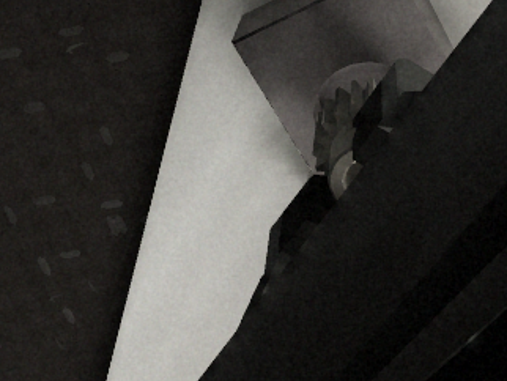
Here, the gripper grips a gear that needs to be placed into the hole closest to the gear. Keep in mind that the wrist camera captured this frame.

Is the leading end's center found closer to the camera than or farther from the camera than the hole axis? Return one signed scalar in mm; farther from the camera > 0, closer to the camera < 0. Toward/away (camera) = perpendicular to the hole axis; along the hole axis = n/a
-2.6
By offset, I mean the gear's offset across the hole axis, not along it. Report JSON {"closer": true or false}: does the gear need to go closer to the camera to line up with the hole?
{"closer": false}
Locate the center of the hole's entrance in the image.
(370, 114)
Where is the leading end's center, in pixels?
(371, 128)
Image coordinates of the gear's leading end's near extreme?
(376, 78)
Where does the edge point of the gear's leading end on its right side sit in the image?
(427, 132)
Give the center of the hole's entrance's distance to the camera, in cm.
21.6 cm
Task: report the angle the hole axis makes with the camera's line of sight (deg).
27°
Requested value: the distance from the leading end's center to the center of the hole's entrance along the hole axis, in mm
11.3 mm
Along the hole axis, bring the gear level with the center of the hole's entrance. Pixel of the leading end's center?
(373, 103)
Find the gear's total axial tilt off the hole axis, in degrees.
2°
